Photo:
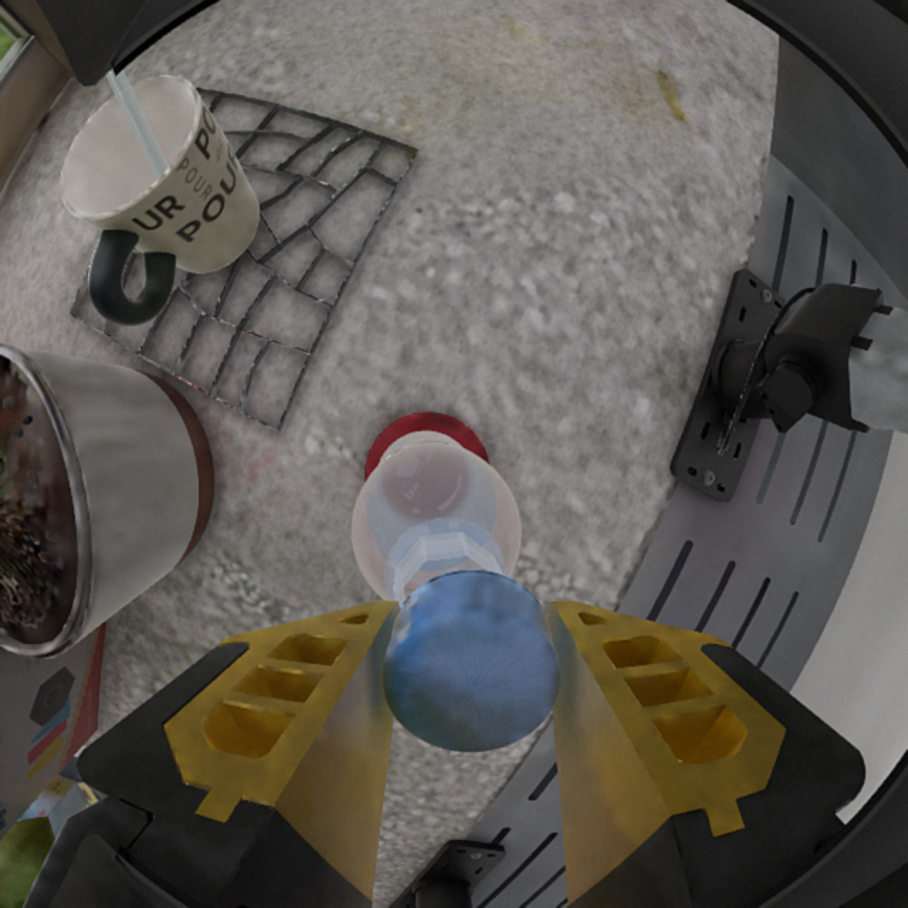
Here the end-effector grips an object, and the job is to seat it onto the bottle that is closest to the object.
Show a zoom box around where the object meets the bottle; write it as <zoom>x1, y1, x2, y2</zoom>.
<zoom>320, 480, 610, 770</zoom>
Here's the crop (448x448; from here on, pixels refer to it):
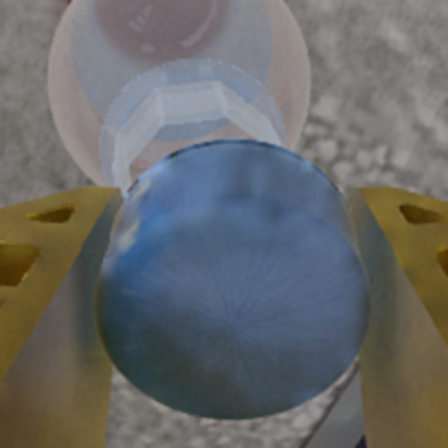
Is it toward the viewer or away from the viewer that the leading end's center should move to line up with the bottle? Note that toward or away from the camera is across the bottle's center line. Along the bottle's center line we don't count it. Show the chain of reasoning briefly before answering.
Leading end at x=233, y=247, bottle at x=202, y=193
Gap along the axis ≈ 10.4 mm
Pushed straight on, it lands at x=224, y=214
Its miss has a component of 25.7 px away from the viewer
Scale that way ≈ 6.05 px/mm
Offset = 25.7 / 6.05 = 4.2 mm
Answer: toward
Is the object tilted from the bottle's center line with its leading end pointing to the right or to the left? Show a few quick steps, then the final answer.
Leading end at x=233, y=247
10 mm back along its center line: x=232, y=285
If it were straight, that would be at x=243, y=286
The difference has a component of 10.5 px to the left
At about 8.35 px/mm, that's 10.5 / 8.35 = 1.3 mm
Its rear end leans asin(1.3 / 10) = 7° that way, so its leading end points to the right
Answer: right
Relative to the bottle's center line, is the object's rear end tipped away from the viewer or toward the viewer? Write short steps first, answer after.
Leading end at x=233, y=247
10 mm back along its center line: x=232, y=285
If it were straight, that would be at x=243, y=286
The difference has a component of 2.7 px toward the viewer
At about 6.76 px/mm, that's 2.7 / 6.76 = 0.4 mm
Its rear end leans asin(0.4 / 10) = 2° that way, so its leading end points away from the viewer
Answer: toward
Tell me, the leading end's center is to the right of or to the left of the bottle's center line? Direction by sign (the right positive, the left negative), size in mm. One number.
2.4
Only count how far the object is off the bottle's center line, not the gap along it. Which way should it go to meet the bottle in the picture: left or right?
Left
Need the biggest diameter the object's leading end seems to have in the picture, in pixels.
241
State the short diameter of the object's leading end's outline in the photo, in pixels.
207
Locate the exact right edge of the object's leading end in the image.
x=353, y=223
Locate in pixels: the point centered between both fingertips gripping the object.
x=233, y=216
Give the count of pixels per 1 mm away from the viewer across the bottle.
6.2
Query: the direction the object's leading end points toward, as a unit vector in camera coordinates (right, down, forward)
[0.04, -0.07, 1.00]
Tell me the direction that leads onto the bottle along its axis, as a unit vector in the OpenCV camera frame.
[-0.09, -0.08, 0.99]
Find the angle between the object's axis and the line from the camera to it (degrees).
28
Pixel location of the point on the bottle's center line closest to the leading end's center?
x=209, y=225
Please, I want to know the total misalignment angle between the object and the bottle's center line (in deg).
8
